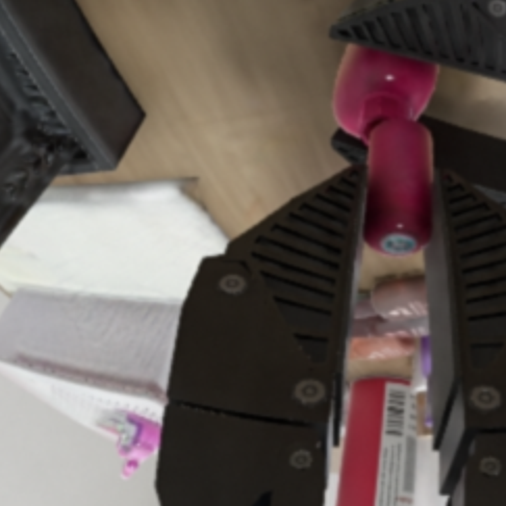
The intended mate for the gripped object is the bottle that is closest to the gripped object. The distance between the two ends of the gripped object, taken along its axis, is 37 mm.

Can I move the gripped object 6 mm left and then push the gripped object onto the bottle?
Yes. It's already straight, so go ahead.
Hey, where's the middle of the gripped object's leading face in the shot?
(400, 139)
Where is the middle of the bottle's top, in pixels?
(381, 132)
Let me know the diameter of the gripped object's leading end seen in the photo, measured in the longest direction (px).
62
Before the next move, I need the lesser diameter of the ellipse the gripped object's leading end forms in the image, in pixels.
44
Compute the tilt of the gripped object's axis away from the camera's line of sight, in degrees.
45
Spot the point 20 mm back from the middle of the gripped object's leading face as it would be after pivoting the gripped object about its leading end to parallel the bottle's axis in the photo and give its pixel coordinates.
(398, 191)
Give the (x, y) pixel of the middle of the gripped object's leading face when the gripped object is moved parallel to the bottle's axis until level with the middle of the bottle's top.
(400, 135)
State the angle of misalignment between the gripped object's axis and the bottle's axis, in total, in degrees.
1
